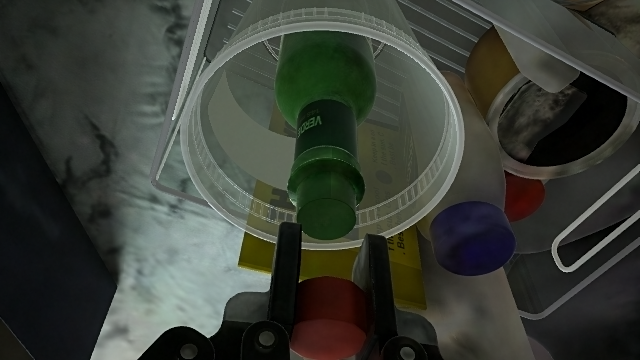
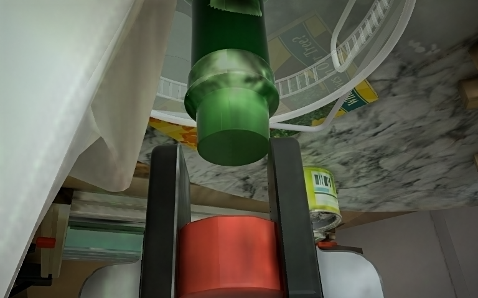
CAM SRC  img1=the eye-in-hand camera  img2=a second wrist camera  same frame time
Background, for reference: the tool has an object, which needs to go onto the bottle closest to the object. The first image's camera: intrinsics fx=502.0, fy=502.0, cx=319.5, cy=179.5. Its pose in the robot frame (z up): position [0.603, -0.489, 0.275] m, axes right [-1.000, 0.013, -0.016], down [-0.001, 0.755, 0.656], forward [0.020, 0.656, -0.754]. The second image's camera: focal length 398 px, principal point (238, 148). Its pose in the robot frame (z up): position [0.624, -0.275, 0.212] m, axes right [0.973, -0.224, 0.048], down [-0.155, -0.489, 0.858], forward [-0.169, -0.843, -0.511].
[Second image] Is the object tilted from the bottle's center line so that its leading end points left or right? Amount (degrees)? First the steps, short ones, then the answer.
Leading end at (229, 233)
10 mm back along its center line: (231, 278)
If it were straight, that would be at (231, 278)
The difference has a component of 0.2 px left
At about 4.67 px/mm, that's 0.2 / 4.67 = 0.0 mm
Its back end leans asin(0.0 / 10) = 0° that way
Final answer: 0 deg
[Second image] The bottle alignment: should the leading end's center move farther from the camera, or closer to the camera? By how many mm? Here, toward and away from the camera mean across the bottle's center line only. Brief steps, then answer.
The second image: leading end at (229, 233), bottle at (234, 149)
The first image: leading end at (326, 298), bottle at (326, 220)
Let g be the gap along the axis, d the offset away from the second image's camera, and s the offset to the right in the second image
s ≈ -2.0 mm
In the second image it looks 19.0 mm out along the axis: 0.86 g + 0.51 d + 0.01 s = 19.0
In the first image it looks 24.1 mm out along the axis: 0.71 g - 0.68 d - 0.15 s = 24.1
Solving: g = 26.5 mm, d = -7.4 mm
Final answer: Farther, 7.4 mm
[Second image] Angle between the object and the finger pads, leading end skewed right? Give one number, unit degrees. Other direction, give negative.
0
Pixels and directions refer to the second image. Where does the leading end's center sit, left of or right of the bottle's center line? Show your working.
Leading end at (229, 233), bottle at (234, 149)
Gap along the axis ≈ 26.4 mm
Pushed straight on, it lands at (226, 135)
Its miss has a component of 7.3 px left
Scale that way ≈ 3.72 px/mm
Offset = 7.3 / 3.72 = 2.0 mm
Final answer: Left
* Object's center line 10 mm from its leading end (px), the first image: (326, 327)
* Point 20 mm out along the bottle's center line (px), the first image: (325, 267)
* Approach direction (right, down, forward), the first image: [0.02, -0.66, 0.75]
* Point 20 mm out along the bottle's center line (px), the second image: (237, 217)
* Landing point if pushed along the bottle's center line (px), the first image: (327, 235)
